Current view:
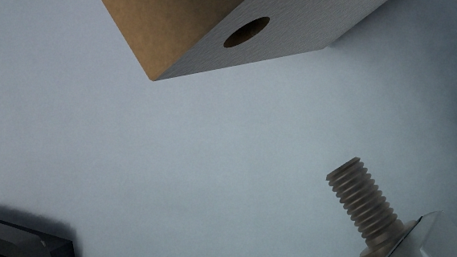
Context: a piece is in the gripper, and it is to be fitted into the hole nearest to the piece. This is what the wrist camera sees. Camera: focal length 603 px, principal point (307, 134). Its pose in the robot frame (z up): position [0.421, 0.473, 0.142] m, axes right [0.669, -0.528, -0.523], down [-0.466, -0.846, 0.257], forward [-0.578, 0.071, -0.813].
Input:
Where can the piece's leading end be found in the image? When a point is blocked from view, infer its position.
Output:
(341, 166)

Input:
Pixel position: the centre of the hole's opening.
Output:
(246, 32)

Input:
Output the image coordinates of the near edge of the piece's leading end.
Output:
(341, 165)

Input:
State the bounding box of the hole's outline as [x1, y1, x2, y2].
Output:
[223, 16, 270, 47]

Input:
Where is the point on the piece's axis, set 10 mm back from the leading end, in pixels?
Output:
(369, 210)

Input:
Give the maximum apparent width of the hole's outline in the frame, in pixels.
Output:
54

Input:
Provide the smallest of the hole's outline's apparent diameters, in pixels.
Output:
15

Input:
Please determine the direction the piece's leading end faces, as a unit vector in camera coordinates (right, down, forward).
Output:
[-0.54, -0.84, 0.09]

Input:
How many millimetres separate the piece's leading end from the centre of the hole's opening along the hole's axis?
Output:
31.2 mm

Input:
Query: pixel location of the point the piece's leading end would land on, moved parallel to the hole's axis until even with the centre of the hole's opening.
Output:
(256, 30)

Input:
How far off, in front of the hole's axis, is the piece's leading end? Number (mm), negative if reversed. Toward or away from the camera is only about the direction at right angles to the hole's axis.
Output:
-2.5

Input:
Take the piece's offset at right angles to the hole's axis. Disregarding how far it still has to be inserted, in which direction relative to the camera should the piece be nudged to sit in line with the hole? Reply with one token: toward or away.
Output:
toward

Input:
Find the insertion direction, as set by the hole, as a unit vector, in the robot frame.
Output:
[0.00, 1.00, 0.00]

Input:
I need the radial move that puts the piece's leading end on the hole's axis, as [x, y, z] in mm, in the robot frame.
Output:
[0.0, 0.0, 3.0]

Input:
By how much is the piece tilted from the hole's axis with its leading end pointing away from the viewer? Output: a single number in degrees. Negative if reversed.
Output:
1.0

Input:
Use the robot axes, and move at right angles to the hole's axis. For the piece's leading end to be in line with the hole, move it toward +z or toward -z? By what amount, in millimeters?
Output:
3.0 mm +z

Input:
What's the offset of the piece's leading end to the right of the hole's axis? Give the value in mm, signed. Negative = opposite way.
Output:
1.7
